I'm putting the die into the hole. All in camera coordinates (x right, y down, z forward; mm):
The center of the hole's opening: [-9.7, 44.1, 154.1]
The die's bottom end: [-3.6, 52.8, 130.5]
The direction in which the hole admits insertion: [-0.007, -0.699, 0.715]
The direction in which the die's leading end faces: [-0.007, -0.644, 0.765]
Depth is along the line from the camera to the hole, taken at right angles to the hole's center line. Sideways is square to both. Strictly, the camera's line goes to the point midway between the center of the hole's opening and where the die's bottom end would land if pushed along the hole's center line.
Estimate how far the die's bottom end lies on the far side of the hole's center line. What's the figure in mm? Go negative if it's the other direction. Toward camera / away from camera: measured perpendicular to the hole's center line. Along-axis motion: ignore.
-10.6
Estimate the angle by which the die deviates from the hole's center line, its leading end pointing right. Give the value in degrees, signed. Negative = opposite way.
0
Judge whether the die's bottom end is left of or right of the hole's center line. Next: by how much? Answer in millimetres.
5.5 mm right
